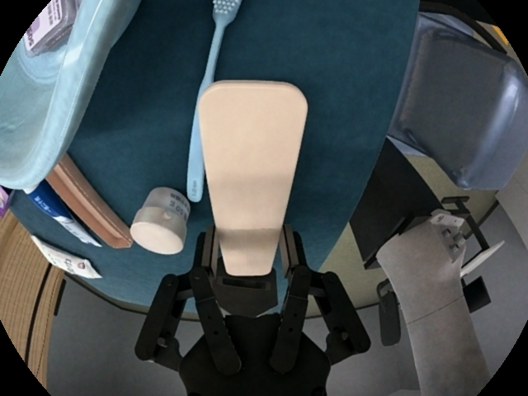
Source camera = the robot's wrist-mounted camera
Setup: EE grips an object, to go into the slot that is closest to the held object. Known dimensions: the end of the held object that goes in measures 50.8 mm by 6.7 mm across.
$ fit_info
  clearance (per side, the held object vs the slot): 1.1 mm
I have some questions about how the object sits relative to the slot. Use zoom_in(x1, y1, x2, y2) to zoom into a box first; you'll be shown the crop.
zoom_in(180, 140, 380, 340)
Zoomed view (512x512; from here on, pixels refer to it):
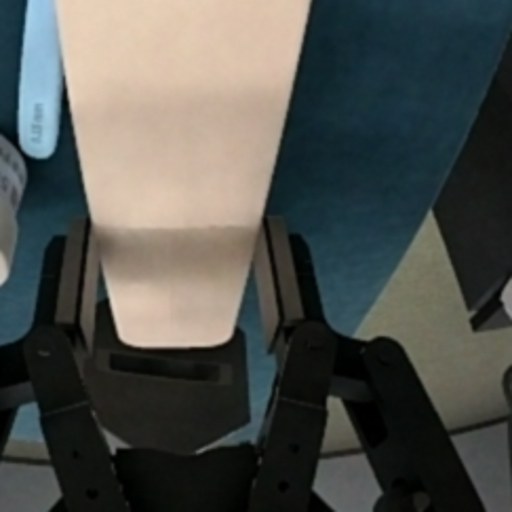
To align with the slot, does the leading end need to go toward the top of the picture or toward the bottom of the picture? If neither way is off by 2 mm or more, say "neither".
Down
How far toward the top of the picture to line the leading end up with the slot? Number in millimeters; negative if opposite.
-11
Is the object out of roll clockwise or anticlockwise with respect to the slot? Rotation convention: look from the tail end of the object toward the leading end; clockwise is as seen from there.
Anticlockwise
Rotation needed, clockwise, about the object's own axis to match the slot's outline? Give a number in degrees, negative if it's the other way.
2
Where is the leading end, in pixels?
[175, 342]
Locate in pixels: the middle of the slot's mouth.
[165, 368]
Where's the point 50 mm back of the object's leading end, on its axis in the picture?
[175, 293]
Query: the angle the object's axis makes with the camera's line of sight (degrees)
21 degrees
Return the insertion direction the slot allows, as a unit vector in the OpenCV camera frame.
[-0.33, 0.67, 0.67]
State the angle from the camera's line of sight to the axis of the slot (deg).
24 degrees
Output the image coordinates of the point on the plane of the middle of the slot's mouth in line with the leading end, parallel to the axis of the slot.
[171, 347]
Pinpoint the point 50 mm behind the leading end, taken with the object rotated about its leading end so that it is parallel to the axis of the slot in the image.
[210, 293]
